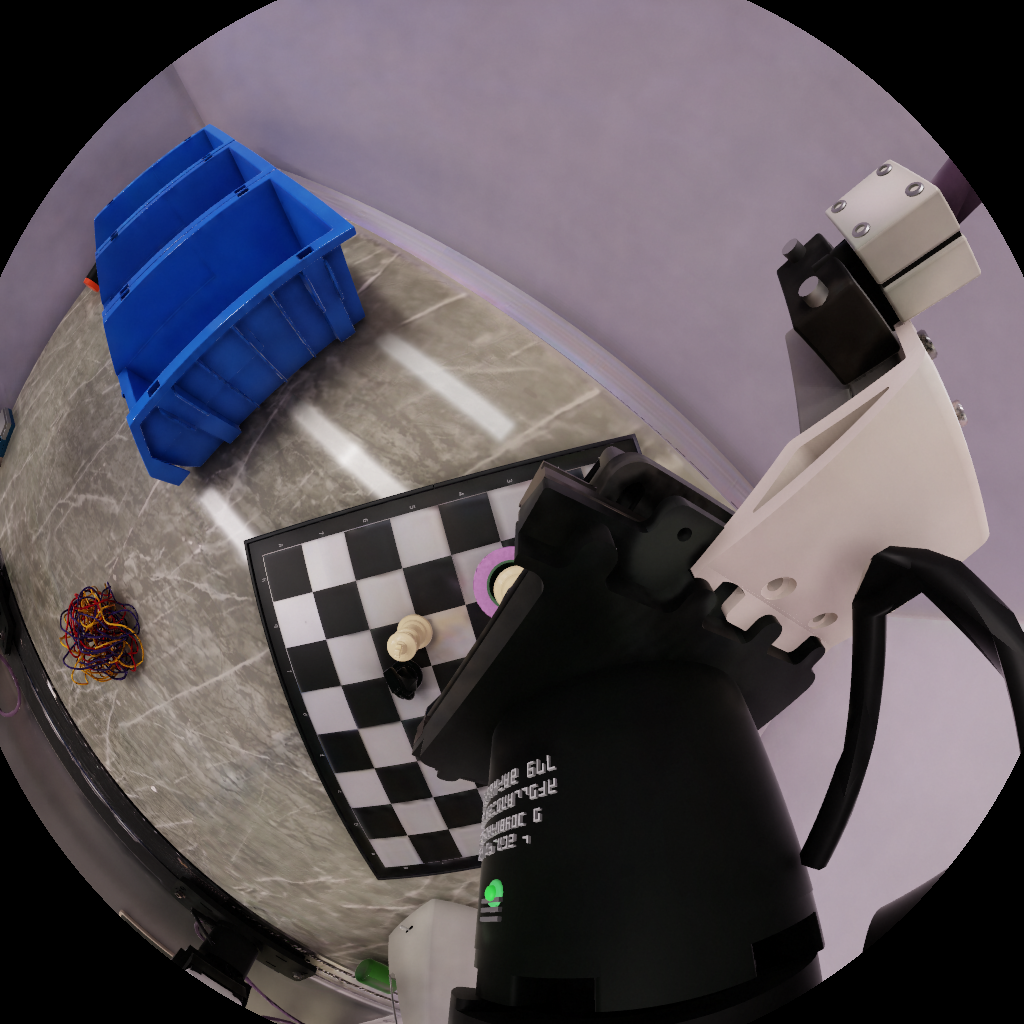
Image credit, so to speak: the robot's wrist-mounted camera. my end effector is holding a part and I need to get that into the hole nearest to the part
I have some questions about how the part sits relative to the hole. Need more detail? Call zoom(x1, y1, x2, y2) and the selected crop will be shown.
zoom(470, 540, 570, 640)
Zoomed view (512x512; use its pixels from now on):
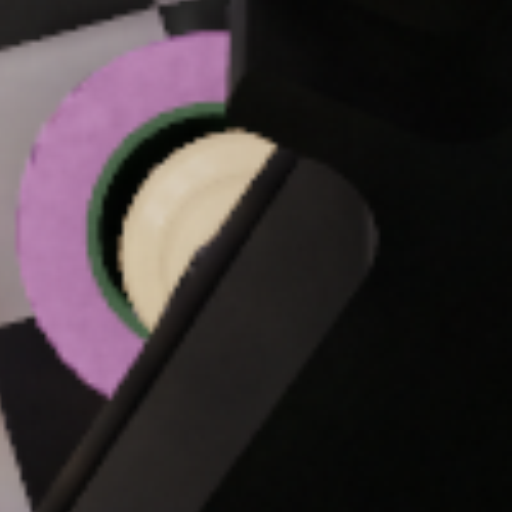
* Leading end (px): (238, 246)
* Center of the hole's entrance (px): (217, 231)
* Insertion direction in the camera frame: [-0.09, 0.13, 0.99]
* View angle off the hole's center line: 6°
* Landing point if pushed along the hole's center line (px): (219, 233)
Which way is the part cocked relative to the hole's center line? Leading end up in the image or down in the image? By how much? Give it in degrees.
Unclear from this view: somewhere between 26° up and 23° down. A closer look or another angle would help.
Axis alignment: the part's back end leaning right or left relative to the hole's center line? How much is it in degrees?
Hard to tell from this view: somewhere between 38° left and 11° right. I'd look again from closer, or from another side.
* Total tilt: 10°
